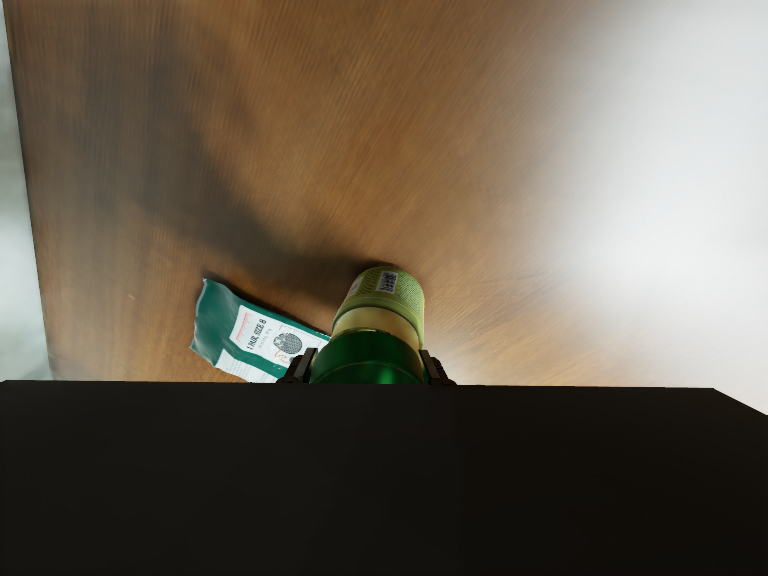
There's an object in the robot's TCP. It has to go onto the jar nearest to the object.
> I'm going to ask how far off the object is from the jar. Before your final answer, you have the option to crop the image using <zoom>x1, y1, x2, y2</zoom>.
<zoom>270, 270, 450, 450</zoom>
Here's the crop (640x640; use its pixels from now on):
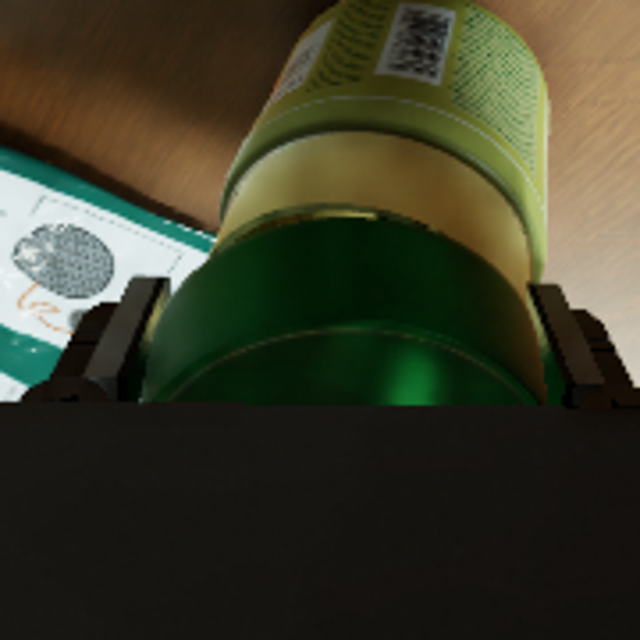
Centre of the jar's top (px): [356, 331]
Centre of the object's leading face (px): [346, 370]
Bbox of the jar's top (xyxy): [195, 205, 520, 439]
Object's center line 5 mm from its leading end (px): [346, 392]
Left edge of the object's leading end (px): [150, 346]
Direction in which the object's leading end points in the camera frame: [-0.05, -0.49, 0.87]
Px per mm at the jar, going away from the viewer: 3.7
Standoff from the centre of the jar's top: 0.0093 m
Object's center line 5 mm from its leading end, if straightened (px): [340, 393]
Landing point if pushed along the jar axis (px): [356, 330]

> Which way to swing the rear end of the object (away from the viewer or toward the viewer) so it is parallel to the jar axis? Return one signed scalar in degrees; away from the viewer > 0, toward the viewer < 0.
6

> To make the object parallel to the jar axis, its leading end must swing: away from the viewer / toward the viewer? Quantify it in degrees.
6° toward

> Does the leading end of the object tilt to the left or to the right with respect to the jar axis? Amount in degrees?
10° left

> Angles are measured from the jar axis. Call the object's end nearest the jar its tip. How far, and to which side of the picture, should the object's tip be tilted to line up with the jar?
10° to the right

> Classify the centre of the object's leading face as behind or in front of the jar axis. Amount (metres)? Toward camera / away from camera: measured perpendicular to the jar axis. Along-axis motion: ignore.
0.0003 m in front
